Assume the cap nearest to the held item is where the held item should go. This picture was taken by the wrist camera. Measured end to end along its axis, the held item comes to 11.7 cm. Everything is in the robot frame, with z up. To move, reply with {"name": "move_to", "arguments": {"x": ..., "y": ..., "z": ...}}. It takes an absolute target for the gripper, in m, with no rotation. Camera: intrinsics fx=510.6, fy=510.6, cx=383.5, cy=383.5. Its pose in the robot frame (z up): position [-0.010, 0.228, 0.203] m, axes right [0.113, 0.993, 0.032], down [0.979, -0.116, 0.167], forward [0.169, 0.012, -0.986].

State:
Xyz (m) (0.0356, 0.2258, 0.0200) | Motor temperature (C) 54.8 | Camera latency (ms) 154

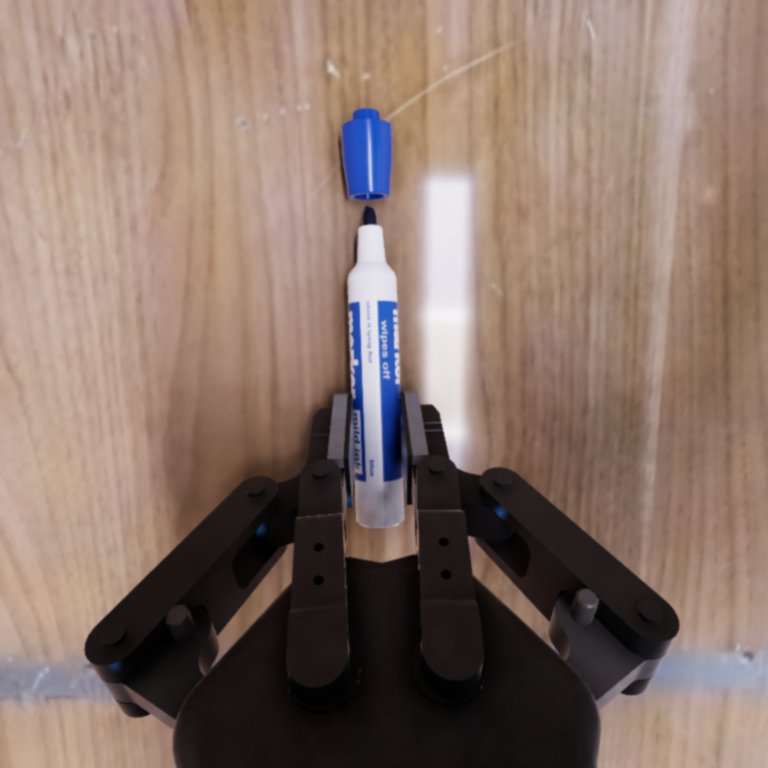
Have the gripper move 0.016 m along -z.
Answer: {"name": "move_to", "arguments": {"x": 0.0356, "y": 0.2258, "z": 0.0040}}
